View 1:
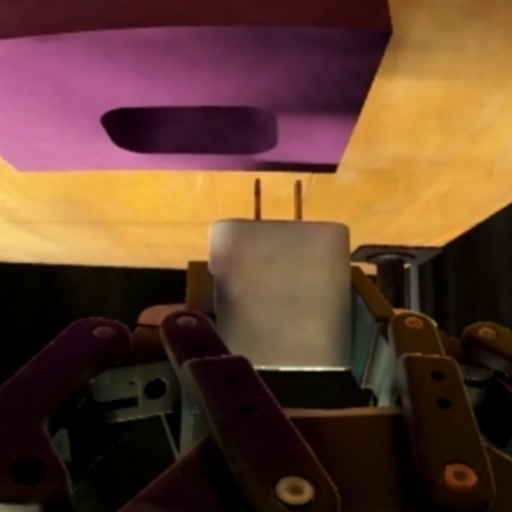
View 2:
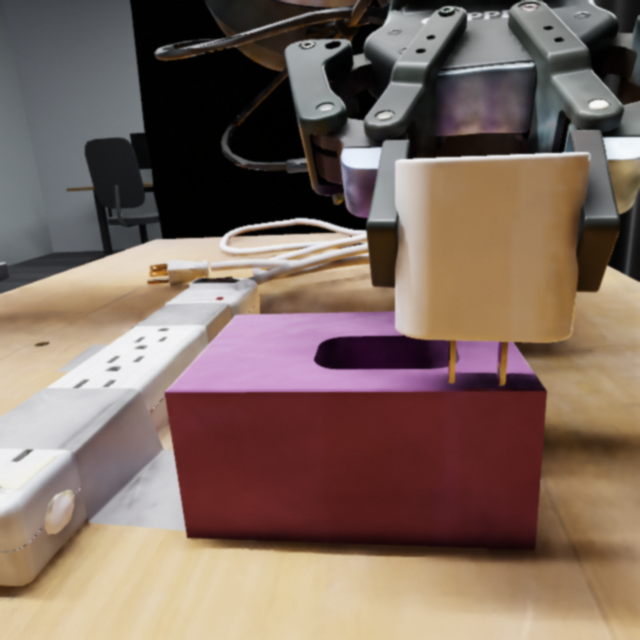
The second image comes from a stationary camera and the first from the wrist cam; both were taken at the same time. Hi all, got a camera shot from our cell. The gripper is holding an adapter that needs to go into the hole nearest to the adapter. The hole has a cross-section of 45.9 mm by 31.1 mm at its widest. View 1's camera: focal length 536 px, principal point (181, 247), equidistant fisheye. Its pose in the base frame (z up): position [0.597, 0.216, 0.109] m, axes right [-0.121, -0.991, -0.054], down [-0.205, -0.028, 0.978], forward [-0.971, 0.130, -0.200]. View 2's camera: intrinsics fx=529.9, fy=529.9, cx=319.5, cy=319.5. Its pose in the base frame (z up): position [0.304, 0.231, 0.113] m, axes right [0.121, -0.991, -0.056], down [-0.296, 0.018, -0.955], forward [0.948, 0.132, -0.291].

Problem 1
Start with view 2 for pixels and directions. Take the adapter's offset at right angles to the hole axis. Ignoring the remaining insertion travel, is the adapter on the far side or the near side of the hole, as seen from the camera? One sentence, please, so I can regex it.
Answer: It is on the near side.
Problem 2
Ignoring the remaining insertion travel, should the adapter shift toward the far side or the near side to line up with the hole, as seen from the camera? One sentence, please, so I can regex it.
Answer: It should shift toward the far side.
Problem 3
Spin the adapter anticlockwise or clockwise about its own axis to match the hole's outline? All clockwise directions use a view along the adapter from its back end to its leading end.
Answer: Anticlockwise
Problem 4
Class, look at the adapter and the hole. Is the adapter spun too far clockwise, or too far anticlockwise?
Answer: clockwise
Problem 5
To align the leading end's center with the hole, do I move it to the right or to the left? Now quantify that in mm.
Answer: Left, 26.0 mm
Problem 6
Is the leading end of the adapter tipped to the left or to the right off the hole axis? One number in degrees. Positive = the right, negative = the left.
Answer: -1
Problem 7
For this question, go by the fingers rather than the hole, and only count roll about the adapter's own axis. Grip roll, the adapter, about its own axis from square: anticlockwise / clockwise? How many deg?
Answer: Anticlockwise, 3 degrees
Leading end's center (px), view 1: (277, 180)
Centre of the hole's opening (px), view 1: (191, 132)
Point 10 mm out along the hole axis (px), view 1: (189, 168)
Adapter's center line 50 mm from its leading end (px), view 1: (276, 342)
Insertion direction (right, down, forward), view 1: [0.05, -0.98, 0.20]
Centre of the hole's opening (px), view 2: (385, 351)
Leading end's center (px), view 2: (475, 382)
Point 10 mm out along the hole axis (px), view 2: (384, 322)
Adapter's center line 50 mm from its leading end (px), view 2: (485, 189)
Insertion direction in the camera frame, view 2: [0.06, 0.96, 0.29]
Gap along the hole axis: 2.4 mm
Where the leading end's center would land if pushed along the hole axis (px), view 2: (475, 390)
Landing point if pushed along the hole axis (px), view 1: (277, 173)
